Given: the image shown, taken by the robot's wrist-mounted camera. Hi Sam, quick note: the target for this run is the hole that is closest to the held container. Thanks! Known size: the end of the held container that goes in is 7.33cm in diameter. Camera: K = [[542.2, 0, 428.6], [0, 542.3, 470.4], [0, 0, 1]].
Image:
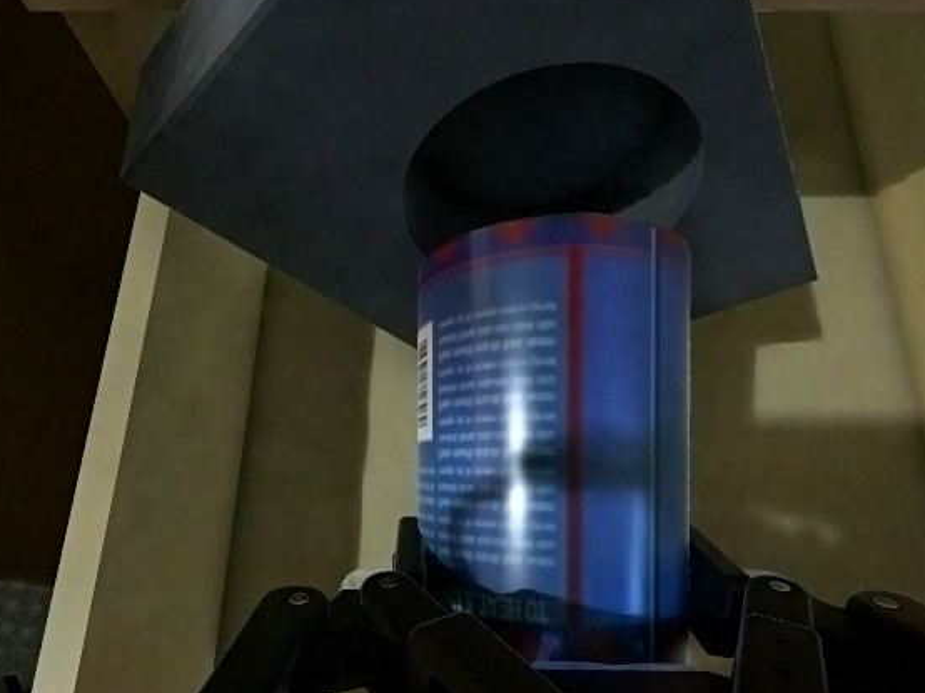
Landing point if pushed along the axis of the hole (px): (545,240)
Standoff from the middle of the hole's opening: 10.6 mm
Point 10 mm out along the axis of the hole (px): (547,237)
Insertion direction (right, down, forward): [0.00, -0.96, 0.28]
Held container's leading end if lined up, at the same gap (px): (547,239)
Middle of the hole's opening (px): (545,205)
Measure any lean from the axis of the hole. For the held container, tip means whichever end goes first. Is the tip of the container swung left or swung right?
It's swung right.
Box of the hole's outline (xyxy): [401, 62, 704, 290]
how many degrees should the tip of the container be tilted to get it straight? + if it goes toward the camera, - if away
-16°
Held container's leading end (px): (547,271)
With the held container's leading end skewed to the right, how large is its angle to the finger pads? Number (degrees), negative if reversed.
-1
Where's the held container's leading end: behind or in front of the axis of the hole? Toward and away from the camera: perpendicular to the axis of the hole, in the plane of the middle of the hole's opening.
Behind
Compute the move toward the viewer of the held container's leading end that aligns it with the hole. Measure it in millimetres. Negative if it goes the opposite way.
13.7
